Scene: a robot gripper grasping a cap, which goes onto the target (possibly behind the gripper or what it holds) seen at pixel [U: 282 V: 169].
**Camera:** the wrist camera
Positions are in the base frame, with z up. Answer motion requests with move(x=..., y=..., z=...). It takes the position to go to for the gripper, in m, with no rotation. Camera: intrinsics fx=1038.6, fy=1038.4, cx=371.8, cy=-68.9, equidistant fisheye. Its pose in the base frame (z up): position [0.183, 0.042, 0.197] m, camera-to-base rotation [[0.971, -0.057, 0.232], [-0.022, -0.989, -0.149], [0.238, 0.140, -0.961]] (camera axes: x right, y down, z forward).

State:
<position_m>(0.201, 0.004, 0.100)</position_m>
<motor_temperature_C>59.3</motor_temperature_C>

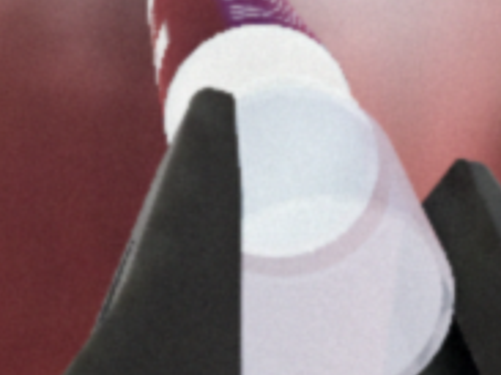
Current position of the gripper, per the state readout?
(0.201, 0.004, 0.100)
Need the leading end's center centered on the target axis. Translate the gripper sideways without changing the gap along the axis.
move(x=0.201, y=0.006, z=0.100)
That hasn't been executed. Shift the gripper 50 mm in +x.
move(x=0.251, y=0.004, z=0.100)
